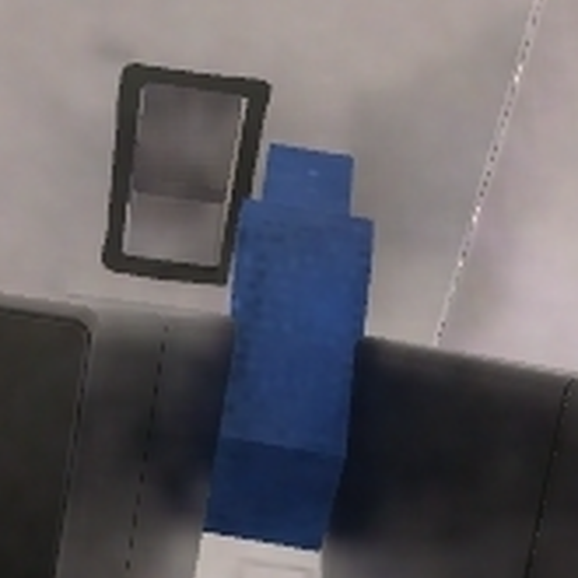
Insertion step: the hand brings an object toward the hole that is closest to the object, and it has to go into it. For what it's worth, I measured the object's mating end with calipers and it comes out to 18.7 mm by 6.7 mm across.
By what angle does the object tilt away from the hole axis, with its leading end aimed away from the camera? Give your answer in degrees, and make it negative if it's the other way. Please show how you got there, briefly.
If it were straight, the object would be seen about 45° from end-on
It's seen about 41° from end-on
Its rear end leans 45 - 41 = 4° toward the camera, so its leading end points away from the camera
Final answer: 4

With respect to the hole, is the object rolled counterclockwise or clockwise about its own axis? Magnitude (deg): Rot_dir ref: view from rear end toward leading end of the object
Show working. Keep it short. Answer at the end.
Across its leading end, its midline runs from [251, 234] to [333, 247]
Matched to the hole, that would run from [251, 235] to [333, 247]
So it's rolled about 1° clockwise
Final answer: 1° clockwise

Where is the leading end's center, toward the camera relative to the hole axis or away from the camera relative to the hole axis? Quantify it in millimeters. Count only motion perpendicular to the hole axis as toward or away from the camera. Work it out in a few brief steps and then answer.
Leading end at [292, 241], hole at [181, 181]
Gap along the axis ≈ 7.6 mm
Pushed straight in, it lands at [297, 174]
Its miss has a component of 19.5 px toward the camera
Scale that way ≈ 8.8 px/mm
Offset = 19.5 / 8.8 = 2.2 mm
Final answer: 2.2 mm toward

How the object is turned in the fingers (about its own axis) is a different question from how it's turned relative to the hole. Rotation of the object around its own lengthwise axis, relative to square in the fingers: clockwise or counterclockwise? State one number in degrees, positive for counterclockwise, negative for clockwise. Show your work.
Across its leading end, its midline runs from [251, 234] to [333, 247]
Square in the fingers, that would run from [251, 234] to [333, 247]
So it's rolled about 0°
Final answer: 0

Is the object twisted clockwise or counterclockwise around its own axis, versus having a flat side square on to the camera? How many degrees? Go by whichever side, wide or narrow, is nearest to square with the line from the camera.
6° clockwise
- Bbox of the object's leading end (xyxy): [234, 142, 354, 332]
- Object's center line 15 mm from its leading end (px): [281, 376]
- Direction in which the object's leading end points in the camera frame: [0.08, -0.58, 0.81]
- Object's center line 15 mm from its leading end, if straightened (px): [281, 388]
